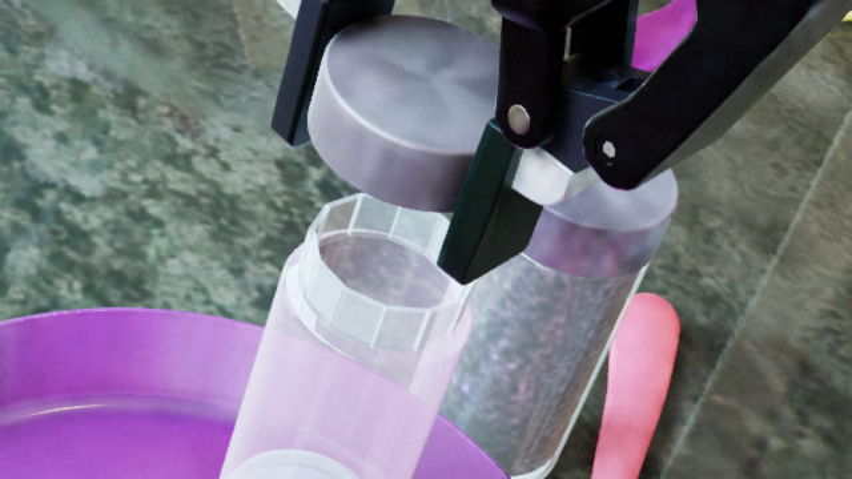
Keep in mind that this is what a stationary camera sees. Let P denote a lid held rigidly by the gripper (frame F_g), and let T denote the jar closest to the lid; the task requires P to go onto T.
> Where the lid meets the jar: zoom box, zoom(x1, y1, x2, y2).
zoom(220, 0, 590, 370)
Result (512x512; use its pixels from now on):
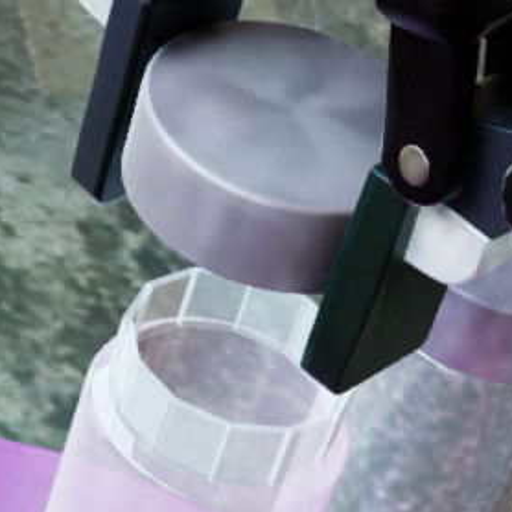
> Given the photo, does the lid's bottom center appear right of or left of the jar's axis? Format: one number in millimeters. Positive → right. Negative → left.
-3.7
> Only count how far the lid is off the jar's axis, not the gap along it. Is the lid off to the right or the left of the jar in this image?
The left
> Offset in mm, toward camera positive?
5.6 mm
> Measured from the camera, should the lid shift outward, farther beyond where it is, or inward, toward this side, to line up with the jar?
Outward
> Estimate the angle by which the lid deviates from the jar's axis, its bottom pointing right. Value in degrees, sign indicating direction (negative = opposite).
1.3
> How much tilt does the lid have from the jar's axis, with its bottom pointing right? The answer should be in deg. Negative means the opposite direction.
1.3
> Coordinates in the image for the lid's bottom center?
(268, 193)
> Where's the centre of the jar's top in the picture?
(241, 347)
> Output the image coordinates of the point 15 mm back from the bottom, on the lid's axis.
(294, 111)
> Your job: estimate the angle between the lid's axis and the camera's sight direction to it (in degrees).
52.7°
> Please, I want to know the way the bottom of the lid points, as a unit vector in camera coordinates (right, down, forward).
[-0.24, 0.73, 0.64]
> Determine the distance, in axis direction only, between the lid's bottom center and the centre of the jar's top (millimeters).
33.2 mm
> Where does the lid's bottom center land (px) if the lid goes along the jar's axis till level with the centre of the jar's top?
(210, 361)
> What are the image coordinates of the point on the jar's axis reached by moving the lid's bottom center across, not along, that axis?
(300, 180)
